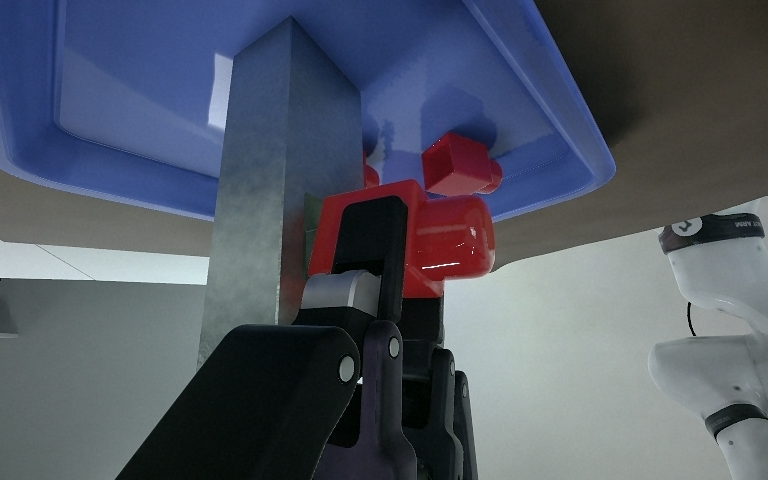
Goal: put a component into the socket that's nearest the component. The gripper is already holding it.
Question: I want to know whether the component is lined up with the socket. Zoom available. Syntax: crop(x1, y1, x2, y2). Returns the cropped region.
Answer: crop(260, 50, 580, 370)
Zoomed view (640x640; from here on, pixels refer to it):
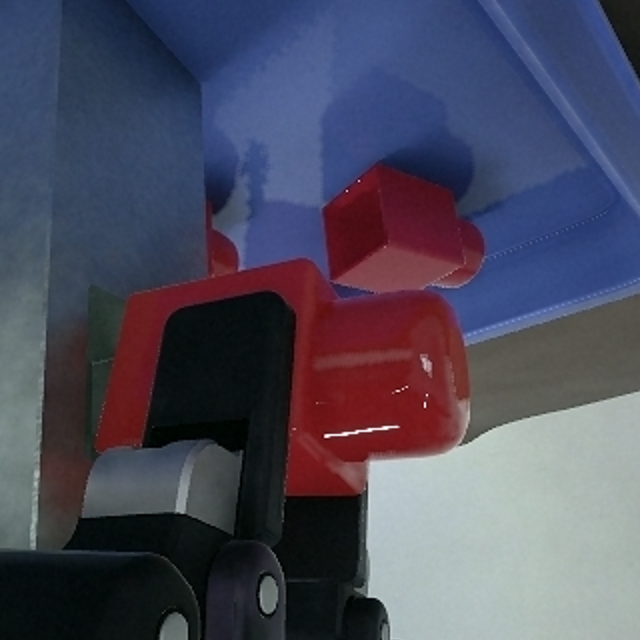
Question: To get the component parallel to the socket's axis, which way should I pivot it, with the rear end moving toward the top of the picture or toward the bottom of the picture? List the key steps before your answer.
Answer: Leading end at [162, 400]
50 mm back along its center line: [415, 373]
If it were straight, that would be at [411, 344]
The difference has a component of 28.3 px toward the bottom of the picture
At about 6.24 px/mm, that's 28.3 / 6.24 = 4.5 mm
Its rear end leans asin(4.5 / 50) = 5° that way, so its leading end points toward the top of the picture
Answer: Up
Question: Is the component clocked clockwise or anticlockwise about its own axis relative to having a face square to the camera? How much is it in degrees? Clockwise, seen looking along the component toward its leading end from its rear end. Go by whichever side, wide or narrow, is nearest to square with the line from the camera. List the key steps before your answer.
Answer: Across its leading end, its midline runs from [148, 477] to [175, 330]
Square to the camera, that would run from [170, 479] to [154, 321]
So it's rolled about 26° clockwise
Answer: Clockwise, 26°
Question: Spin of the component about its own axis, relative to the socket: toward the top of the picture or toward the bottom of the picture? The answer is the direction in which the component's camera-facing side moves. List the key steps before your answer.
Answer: Across its leading end, its midline runs from [148, 477] to [175, 330]
Matched to the socket, that would run from [157, 480] to [167, 325]
So it's rolled about 10° toward the top of the picture
Answer: Up
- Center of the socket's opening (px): [146, 387]
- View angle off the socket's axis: 53°
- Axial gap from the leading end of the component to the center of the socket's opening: 3.5 mm
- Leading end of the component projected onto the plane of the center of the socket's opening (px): [148, 403]
